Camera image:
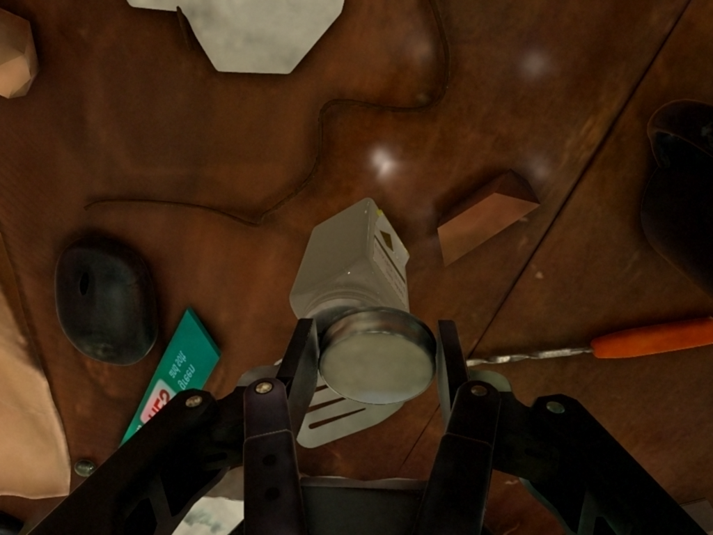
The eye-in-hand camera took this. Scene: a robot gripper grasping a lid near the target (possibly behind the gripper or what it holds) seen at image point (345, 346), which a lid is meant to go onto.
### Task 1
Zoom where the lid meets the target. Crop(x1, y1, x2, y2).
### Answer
crop(200, 220, 460, 480)
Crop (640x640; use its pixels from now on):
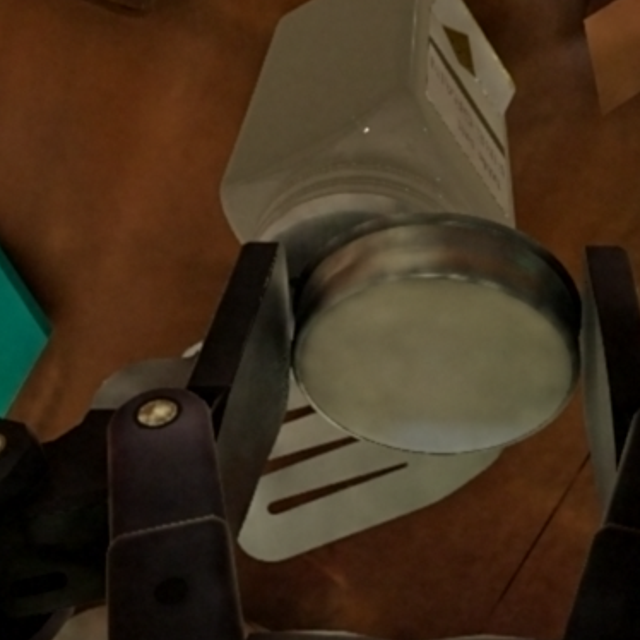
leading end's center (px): [436, 314]
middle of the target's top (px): [357, 311]
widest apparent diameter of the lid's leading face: 289 px
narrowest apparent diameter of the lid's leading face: 194 px
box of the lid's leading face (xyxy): [294, 208, 582, 403]
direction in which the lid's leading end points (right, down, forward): [0.06, -0.63, 0.78]
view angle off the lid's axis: 49°
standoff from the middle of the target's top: 0.68 cm
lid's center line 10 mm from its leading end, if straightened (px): [434, 357]
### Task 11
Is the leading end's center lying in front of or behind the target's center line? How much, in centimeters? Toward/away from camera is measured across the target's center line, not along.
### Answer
in front, 0.62 cm
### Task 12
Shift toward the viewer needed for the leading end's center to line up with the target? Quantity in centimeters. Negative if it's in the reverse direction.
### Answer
-0.62
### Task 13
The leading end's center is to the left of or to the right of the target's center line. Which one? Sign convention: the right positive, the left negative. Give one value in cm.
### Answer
+1.25
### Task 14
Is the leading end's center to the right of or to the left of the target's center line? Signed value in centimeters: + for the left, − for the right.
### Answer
-1.25
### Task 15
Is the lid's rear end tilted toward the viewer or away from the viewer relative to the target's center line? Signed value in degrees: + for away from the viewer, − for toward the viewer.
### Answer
+10
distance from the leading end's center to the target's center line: 1.39 cm
